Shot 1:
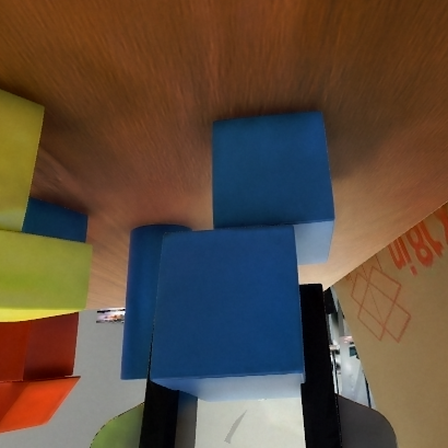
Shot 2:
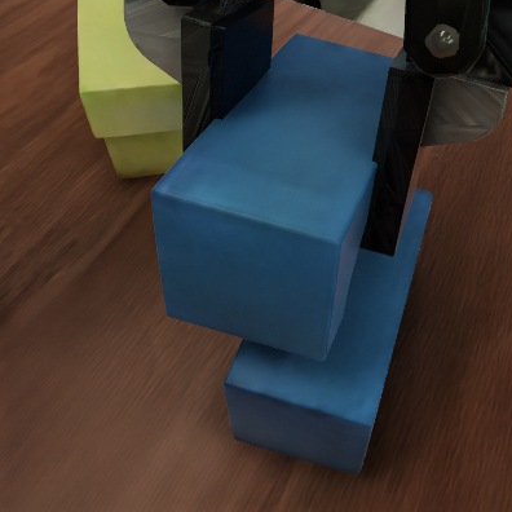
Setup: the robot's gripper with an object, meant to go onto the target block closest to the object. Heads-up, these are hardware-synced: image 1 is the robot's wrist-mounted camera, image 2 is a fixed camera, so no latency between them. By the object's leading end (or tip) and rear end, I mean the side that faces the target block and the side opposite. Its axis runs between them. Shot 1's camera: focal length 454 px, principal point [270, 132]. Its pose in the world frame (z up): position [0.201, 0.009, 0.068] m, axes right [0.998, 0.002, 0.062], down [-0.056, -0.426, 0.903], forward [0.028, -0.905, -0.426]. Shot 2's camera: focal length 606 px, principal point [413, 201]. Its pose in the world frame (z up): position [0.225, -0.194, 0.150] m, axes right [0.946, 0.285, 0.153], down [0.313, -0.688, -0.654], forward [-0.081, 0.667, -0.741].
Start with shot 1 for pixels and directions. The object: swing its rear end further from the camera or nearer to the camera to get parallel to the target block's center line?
further
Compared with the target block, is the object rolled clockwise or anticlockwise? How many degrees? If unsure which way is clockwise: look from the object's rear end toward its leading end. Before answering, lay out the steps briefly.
Across its leading end, its midline runs from [191, 272] to [297, 266]
Matched to the target block, that would run from [191, 272] to [297, 265]
So it's rolled about 1° clockwise
So: clockwise, 1°
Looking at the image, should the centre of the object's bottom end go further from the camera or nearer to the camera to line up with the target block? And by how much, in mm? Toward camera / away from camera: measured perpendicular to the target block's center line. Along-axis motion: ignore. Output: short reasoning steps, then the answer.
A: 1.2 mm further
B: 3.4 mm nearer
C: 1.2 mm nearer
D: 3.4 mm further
Shot 1: leading end at [243, 269], target block at [281, 250]
Shot 2: leading end at [303, 230], target block at [344, 273]
Let g be the gap along the axis, d the offset away from shot 1's camera, and s the offset to the right in shot 1
s ≈ -10.8 mm
In shot 1 it looks 4.3 mm out along the axis: 0.98 g + 0.18 d + 0.01 s = 4.3
In shot 2 it looks 8.0 mm out along the axis: 0.57 g - 0.79 d - 0.22 s = 8.0
Solving: g = 5.1 mm, d = -3.4 mm
So: D
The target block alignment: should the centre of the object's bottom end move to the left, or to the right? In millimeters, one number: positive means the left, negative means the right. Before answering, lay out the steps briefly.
Leading end at [243, 269], target block at [281, 250]
Gap along the axis ≈ 5.1 mm
Pushed straight on, it lands at [243, 250]
Its miss has a component of 38.3 px to the left
Scale that way ≈ 3.55 px/mm
Offset = 38.3 / 3.55 = 10.8 mm
So: -10.8
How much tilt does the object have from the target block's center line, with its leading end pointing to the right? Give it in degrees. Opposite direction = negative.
1
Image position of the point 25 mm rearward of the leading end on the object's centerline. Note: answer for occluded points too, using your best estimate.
[244, 372]
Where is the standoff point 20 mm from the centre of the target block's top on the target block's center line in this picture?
[287, 326]
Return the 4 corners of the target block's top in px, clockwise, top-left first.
[210, 230], [337, 220], [328, 263], [245, 269]
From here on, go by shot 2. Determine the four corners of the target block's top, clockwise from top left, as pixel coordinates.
[322, 161], [435, 190], [374, 428], [219, 385]
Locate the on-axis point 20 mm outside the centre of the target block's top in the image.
[351, 212]
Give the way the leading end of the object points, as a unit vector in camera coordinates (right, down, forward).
[-0.17, 0.76, 0.63]
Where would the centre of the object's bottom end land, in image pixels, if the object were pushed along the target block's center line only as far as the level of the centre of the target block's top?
[303, 245]
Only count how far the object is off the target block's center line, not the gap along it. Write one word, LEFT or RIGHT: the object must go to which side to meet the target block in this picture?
RIGHT
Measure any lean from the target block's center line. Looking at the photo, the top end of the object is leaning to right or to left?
right
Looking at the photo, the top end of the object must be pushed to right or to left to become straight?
left
